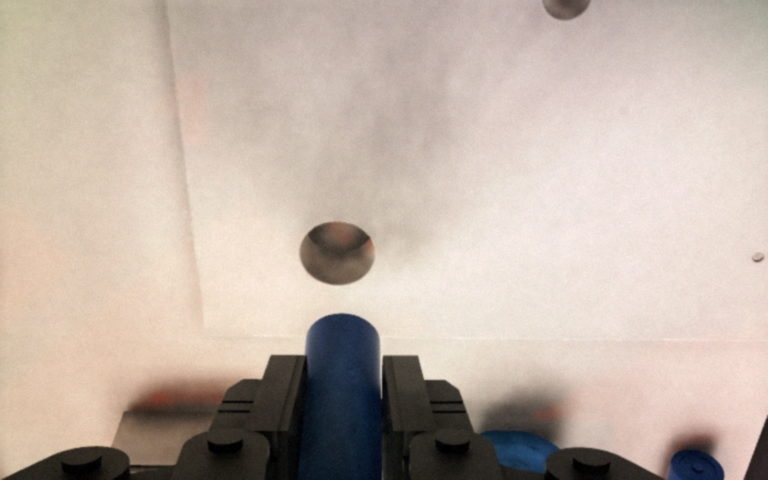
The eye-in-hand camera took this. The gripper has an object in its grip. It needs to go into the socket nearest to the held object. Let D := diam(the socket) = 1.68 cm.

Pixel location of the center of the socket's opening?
(337, 254)
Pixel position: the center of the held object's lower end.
(343, 340)
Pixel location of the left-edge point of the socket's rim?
(299, 252)
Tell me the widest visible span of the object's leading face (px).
75
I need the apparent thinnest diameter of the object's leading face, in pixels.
55
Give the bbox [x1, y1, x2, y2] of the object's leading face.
[305, 312, 380, 366]
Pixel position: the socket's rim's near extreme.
(339, 221)
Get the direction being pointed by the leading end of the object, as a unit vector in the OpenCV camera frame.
[-0.01, -0.58, 0.82]
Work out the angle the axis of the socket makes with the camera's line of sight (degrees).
33.1
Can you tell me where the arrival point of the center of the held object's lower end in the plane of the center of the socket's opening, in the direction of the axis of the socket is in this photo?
(345, 293)
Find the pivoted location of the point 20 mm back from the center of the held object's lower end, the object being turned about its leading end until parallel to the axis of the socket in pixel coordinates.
(340, 406)
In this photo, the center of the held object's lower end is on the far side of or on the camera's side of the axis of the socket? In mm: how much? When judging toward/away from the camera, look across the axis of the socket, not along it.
11 mm to the far side
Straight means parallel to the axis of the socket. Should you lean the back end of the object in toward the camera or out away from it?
toward
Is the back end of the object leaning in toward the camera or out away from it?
away
